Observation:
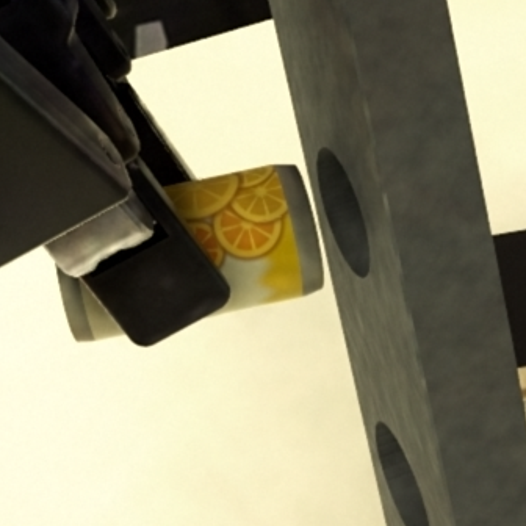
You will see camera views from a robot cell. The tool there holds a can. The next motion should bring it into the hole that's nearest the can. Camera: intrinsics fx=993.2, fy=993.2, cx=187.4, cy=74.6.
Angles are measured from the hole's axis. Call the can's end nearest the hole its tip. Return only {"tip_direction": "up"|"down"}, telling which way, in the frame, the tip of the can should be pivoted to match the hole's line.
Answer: {"tip_direction": "up"}
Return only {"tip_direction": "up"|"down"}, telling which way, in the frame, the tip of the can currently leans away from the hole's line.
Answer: {"tip_direction": "down"}
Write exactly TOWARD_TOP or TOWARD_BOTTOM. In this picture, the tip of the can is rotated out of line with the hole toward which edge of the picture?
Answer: TOWARD_BOTTOM
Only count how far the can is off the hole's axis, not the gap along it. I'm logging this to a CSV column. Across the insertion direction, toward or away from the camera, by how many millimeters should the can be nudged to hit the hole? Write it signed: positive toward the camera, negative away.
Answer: -7
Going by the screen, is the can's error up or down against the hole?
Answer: The error is down on the screen.
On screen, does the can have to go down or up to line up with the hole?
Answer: Up
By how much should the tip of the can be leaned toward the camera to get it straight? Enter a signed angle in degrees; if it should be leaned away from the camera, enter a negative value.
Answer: -6.1°
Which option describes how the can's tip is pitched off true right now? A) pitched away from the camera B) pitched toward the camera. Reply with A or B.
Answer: B
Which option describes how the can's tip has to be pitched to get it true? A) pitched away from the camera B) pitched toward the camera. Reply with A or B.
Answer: A
